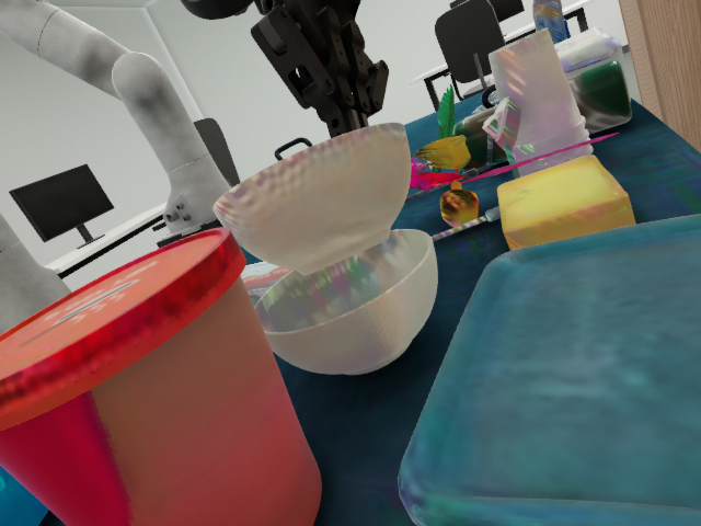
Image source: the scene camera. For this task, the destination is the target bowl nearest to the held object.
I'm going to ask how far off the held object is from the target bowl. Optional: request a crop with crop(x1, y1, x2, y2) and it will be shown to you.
crop(70, 0, 500, 430)
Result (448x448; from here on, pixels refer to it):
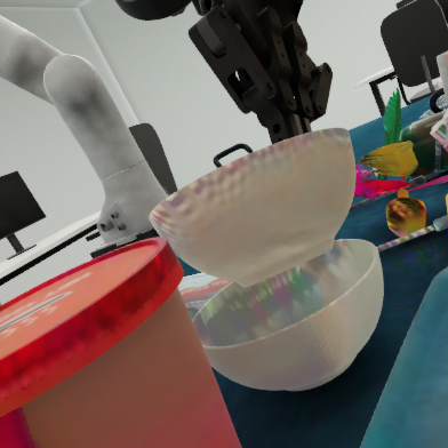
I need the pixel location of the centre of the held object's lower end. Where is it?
x=288, y=268
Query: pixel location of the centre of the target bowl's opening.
x=279, y=287
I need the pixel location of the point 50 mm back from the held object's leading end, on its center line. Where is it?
x=251, y=189
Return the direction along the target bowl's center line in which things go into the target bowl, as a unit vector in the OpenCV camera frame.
[0.41, 0.86, 0.31]
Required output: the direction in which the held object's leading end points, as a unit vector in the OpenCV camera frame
[0.42, 0.91, 0.03]
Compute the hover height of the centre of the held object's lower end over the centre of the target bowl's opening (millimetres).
9.4 mm
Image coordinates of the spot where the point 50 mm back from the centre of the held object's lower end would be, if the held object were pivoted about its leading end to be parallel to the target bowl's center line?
x=250, y=189
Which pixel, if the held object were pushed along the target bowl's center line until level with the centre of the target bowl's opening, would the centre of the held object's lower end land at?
x=295, y=282
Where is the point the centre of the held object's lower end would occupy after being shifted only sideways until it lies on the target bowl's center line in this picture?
x=272, y=274
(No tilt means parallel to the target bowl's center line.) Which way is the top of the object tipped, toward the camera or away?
away
